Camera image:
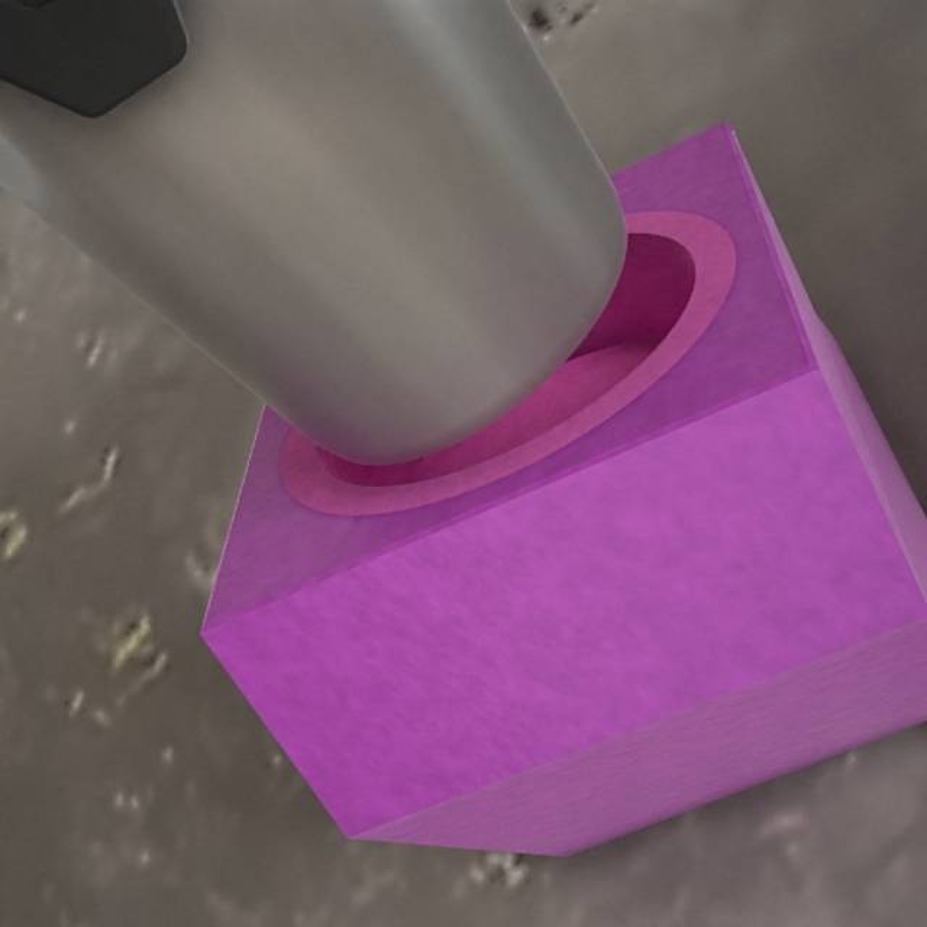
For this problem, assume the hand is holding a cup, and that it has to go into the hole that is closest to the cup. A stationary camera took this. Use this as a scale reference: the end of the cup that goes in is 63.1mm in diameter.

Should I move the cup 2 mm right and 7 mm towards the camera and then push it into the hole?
Not yet. That move goes the wrong way. Swing the cup's rear end 10 degrees right and 8 degrees away from the camera, pivoting on its leading end. Move the cup 2 mm right and 7 mm away from the camera. Then push it straight in.
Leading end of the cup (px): [470, 323]
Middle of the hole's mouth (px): [500, 352]
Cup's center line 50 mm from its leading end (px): [263, 80]
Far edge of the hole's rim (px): [463, 288]
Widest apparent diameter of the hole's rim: 423 px
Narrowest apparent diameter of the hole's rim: 166 px
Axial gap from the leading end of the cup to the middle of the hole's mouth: 10 mm
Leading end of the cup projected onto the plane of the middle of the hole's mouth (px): [498, 373]
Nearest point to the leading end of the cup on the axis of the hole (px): [472, 302]
